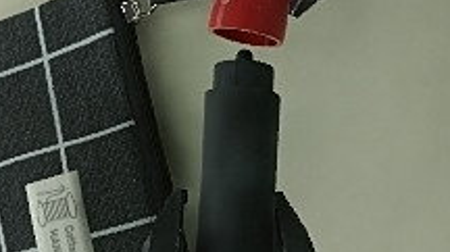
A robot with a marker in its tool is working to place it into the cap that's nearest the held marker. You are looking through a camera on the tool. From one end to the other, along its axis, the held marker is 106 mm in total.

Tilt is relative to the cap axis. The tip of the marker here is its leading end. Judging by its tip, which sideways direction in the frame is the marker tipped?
Left
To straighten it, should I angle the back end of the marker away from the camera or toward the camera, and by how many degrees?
Away from the camera, 9.6 degrees
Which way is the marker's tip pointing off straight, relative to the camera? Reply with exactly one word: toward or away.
away
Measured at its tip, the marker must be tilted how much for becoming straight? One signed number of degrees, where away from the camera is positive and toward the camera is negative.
-9.6°
